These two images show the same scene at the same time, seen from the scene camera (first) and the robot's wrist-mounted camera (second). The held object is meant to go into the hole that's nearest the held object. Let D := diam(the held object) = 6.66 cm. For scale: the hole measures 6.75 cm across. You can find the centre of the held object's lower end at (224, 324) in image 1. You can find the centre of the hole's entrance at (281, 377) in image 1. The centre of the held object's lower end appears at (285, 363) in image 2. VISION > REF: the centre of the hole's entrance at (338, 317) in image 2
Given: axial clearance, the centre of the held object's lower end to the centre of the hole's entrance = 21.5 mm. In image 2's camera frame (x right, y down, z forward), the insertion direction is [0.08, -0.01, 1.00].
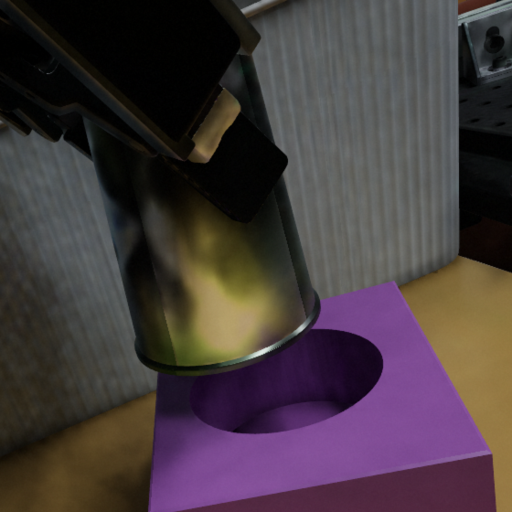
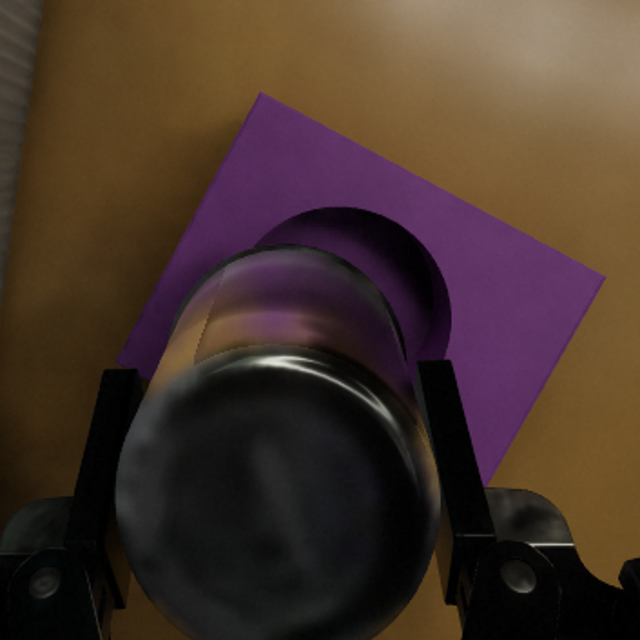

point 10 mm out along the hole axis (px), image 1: (275, 353)
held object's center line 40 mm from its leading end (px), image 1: (198, 221)
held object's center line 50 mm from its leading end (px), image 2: (281, 422)
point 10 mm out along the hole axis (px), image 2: (340, 324)
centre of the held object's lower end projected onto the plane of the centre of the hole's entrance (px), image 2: (287, 344)
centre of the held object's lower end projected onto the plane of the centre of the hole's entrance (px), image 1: (237, 374)

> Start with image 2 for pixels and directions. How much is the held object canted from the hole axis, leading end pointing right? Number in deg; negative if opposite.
-1

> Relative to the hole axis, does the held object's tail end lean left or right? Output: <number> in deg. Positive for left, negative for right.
-1

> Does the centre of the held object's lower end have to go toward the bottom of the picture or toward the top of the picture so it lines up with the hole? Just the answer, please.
up

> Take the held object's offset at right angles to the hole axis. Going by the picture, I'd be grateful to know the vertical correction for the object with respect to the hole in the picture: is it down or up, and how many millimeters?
Up, 8.8 mm

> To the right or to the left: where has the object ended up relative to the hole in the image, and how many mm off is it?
To the left, 15.6 mm

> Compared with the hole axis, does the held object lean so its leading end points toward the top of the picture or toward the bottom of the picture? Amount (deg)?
down, 1 degree

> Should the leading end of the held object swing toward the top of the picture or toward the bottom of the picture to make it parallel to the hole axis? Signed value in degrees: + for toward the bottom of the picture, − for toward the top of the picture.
-1

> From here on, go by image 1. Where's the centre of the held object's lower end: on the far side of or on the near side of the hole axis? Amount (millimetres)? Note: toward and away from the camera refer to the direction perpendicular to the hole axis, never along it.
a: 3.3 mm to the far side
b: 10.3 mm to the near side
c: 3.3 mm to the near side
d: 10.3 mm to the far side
d
